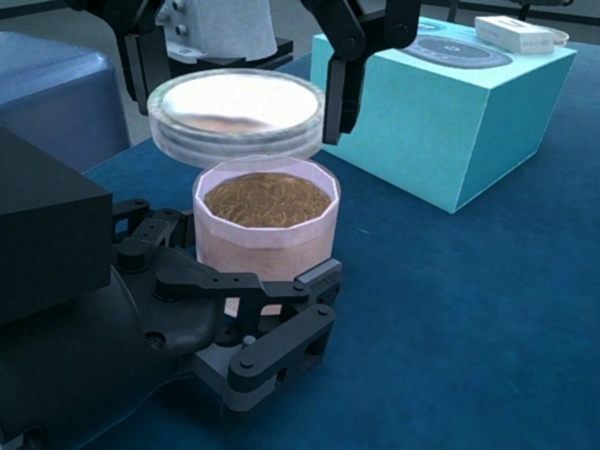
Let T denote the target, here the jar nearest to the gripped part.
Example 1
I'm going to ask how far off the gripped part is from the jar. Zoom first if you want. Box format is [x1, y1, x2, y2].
[30, 0, 400, 370]
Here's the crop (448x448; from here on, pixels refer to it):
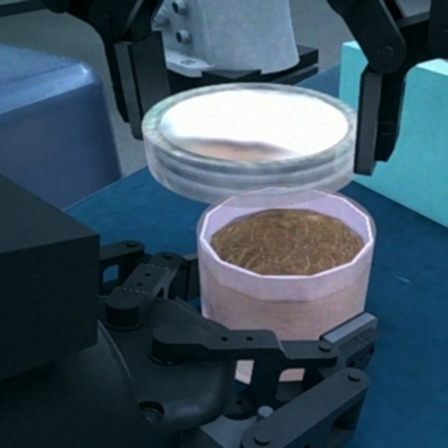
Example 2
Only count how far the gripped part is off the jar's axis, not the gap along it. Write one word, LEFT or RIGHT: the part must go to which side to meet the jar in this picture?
RIGHT
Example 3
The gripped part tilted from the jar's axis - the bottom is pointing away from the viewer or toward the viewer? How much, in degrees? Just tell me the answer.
Away, 1°
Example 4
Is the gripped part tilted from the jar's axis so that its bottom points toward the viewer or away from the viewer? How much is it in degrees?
Away, 1°
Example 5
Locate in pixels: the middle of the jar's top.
[290, 227]
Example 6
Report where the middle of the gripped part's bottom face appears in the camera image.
[256, 154]
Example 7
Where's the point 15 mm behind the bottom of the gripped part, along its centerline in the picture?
[255, 117]
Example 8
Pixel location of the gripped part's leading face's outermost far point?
[258, 115]
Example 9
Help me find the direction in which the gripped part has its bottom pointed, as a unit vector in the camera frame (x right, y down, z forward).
[-0.05, 0.79, 0.61]
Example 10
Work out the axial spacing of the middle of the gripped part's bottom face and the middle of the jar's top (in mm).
34 mm
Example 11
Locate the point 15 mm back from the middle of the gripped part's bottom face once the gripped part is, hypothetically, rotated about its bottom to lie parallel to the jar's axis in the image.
[255, 117]
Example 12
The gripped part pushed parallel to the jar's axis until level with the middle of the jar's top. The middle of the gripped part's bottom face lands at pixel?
[259, 227]
